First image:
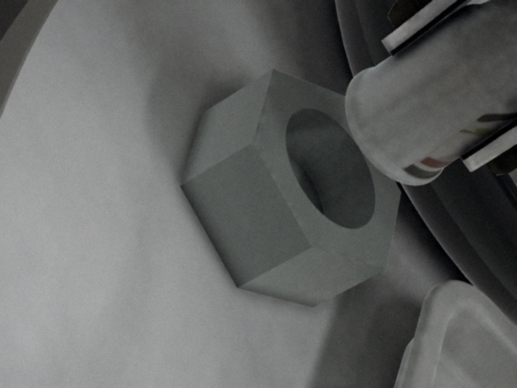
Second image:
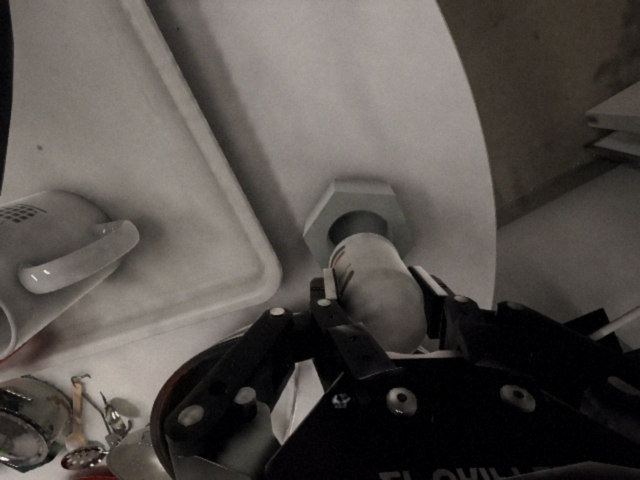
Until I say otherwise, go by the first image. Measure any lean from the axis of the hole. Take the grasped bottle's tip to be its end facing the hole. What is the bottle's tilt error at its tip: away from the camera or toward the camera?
The tip is off by 8.1° away from the camera.
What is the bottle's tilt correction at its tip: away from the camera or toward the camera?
The tip needs 8.1° toward the camera.
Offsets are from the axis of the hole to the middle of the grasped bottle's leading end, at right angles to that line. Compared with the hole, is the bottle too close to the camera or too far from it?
Too far
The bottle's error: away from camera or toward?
Away from the camera.
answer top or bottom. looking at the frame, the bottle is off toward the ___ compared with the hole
top
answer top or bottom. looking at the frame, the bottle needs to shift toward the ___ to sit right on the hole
bottom
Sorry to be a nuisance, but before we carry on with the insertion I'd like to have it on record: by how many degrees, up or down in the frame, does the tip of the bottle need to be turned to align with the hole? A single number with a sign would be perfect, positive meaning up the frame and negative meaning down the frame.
+3.7°
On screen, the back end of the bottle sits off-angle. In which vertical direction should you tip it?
Down
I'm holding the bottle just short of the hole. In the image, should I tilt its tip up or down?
Up
